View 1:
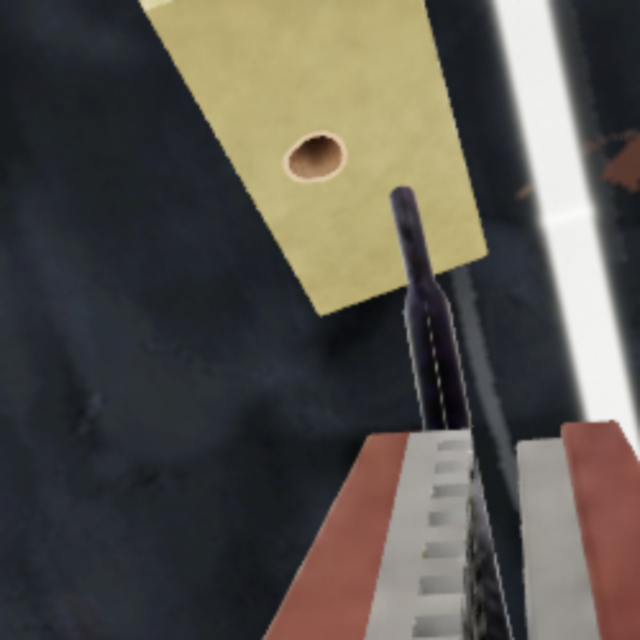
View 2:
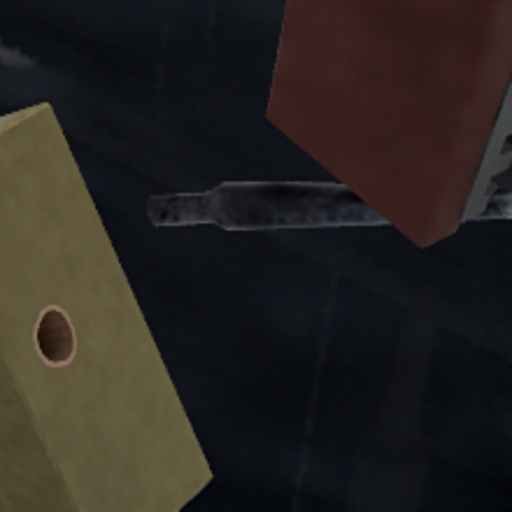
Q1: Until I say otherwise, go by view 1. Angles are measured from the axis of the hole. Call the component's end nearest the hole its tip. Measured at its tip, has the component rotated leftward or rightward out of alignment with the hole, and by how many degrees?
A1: Rightward, 6°

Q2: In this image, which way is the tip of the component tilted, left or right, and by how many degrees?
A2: Right, 6 degrees

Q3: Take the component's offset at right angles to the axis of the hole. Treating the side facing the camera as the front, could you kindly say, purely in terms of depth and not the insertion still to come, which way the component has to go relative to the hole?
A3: Toward the back

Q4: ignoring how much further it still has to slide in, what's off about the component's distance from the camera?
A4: it's too close

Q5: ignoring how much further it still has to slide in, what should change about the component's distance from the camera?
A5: make it farther

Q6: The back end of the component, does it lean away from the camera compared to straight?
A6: Yes

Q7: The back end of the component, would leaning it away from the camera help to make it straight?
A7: No

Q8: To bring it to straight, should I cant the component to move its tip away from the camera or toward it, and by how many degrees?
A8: Tip away from the camera, 6°

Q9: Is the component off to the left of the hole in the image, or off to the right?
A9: It's off to the right.
